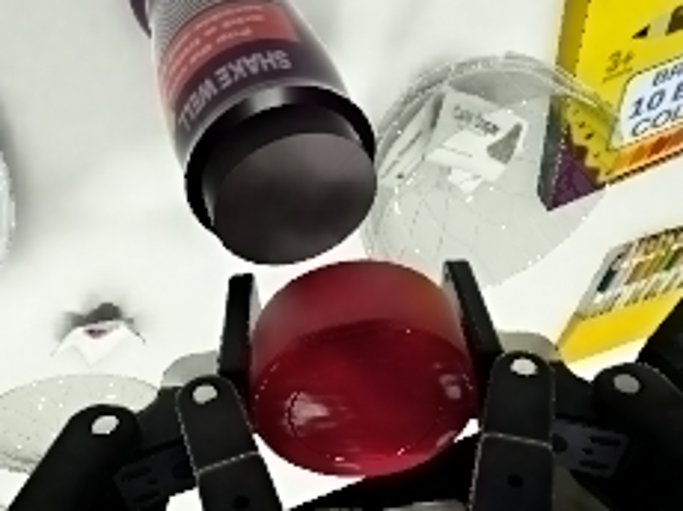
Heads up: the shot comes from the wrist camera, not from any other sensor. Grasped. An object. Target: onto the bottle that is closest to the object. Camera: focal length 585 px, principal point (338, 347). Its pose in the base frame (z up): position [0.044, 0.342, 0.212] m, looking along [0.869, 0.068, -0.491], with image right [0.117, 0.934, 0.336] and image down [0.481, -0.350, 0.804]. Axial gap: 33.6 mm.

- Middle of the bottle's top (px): (297, 206)
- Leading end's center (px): (356, 344)
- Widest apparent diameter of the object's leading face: 207 px
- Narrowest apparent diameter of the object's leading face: 153 px
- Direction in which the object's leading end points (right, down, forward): [-0.06, -0.67, 0.74]
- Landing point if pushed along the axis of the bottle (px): (312, 244)
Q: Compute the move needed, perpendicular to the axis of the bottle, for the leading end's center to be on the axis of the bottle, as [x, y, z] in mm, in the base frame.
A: [-15.4, -1.3, 0.0]
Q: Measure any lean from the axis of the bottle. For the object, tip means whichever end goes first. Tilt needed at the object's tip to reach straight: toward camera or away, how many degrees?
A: Toward, 19.9°
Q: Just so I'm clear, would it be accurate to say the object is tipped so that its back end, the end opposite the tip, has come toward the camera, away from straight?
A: Yes
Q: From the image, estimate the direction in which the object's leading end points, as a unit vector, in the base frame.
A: [0.31, 0.23, -0.92]
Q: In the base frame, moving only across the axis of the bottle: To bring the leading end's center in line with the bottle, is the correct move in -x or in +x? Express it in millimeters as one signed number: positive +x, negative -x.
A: -15.4
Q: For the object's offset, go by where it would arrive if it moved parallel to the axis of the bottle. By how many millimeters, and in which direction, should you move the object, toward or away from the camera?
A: 15.5 mm toward the camera
